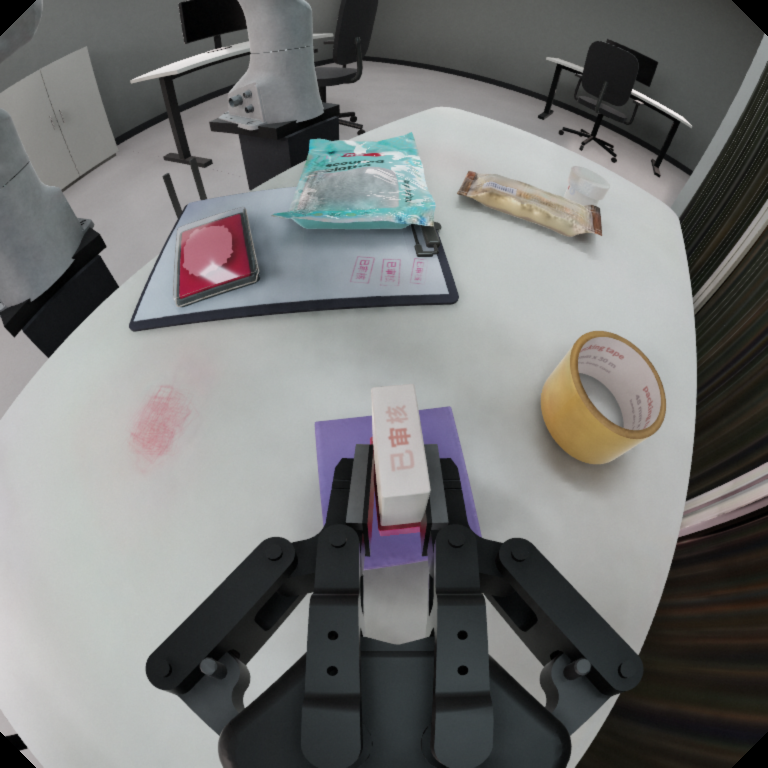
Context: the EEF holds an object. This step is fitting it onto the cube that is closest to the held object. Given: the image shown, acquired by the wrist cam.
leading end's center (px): (396, 491)
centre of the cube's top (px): (395, 484)
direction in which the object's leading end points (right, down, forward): [0.02, 0.51, 0.86]
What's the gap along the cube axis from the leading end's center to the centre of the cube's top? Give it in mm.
Unclear when looking along the axis: roughly 0 to 15 mm. A side view would help.
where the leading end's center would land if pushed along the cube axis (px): (395, 493)
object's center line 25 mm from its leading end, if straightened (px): (401, 476)
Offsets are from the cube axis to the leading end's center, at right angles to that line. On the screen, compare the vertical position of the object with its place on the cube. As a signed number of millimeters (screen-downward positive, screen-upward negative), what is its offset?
+4.0 mm
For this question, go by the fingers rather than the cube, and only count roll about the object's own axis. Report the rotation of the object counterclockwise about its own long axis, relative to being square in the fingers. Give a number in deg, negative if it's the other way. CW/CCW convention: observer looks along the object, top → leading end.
6
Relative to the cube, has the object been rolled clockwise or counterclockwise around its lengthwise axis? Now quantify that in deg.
3° clockwise
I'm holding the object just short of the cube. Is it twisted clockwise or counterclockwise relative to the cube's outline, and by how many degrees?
Clockwise, 3 degrees.
